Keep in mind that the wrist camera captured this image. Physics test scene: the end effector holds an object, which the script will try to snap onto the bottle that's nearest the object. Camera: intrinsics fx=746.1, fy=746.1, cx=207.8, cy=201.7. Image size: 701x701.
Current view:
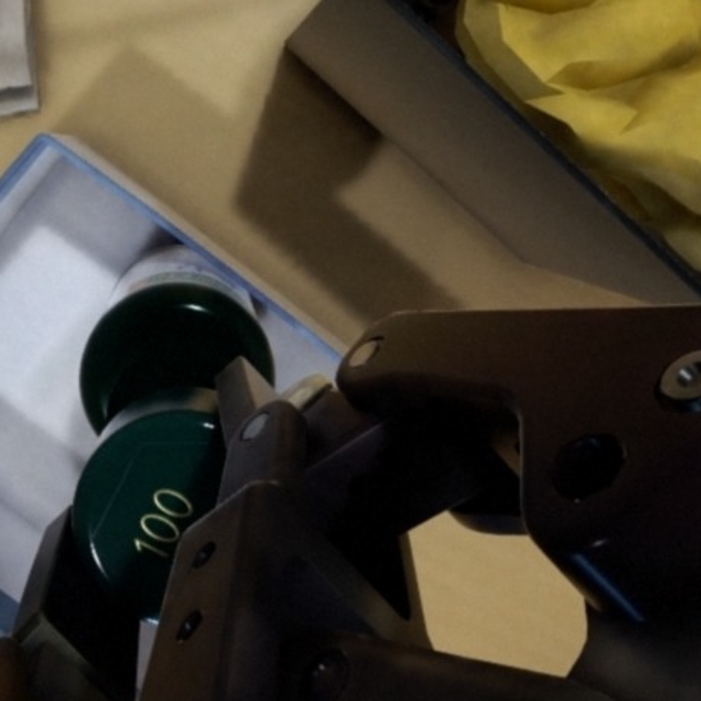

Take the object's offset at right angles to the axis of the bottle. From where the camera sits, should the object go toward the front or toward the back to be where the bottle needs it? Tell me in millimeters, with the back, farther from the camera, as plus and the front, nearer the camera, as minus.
-7.6 mm
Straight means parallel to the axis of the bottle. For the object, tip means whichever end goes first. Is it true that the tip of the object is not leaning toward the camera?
Yes
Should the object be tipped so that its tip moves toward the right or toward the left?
Its tip should move toward the left.
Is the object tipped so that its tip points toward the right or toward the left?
Its tip points toward the right.
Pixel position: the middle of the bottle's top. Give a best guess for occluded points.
(176, 416)
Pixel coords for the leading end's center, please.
(186, 482)
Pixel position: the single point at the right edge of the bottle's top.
(246, 417)
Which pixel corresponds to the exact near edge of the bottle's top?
(177, 347)
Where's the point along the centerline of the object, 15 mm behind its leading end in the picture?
(182, 517)
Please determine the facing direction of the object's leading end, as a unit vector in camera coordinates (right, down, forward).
[0.02, -0.04, 1.00]
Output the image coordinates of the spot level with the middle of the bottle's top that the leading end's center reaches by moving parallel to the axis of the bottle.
(186, 450)
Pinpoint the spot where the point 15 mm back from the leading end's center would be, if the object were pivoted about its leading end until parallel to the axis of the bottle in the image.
(186, 519)
